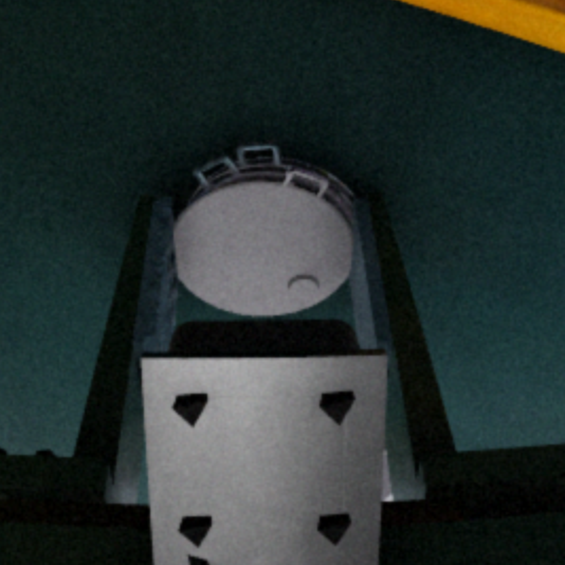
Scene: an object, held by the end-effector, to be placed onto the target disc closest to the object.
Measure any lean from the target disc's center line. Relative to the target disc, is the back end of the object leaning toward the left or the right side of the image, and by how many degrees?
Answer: Toward the right side, 5.0 degrees
